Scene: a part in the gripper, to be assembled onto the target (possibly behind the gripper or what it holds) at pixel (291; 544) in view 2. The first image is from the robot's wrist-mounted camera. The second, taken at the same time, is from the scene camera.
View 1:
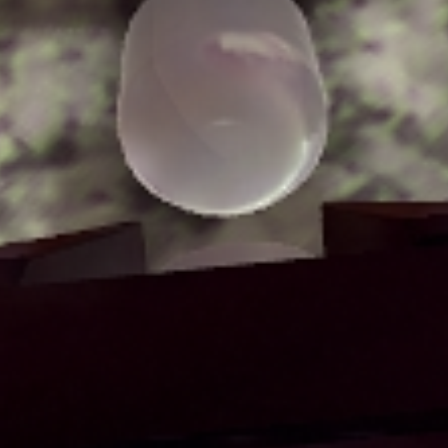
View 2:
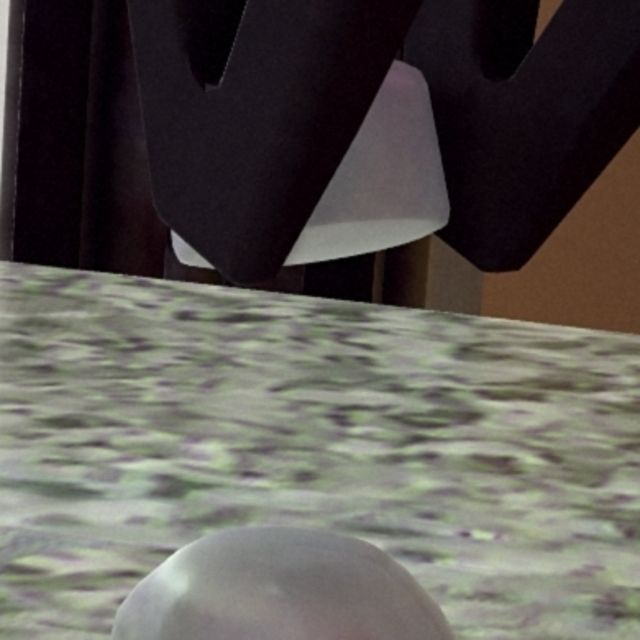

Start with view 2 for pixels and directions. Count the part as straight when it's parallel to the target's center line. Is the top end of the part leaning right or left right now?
Left
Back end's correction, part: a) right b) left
a
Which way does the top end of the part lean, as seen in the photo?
Left
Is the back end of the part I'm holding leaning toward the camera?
No.
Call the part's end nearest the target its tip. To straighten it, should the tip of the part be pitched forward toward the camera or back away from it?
The tip should be pitched back away from the camera.
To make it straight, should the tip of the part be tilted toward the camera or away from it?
The tip should be tilted 18° away from the camera.
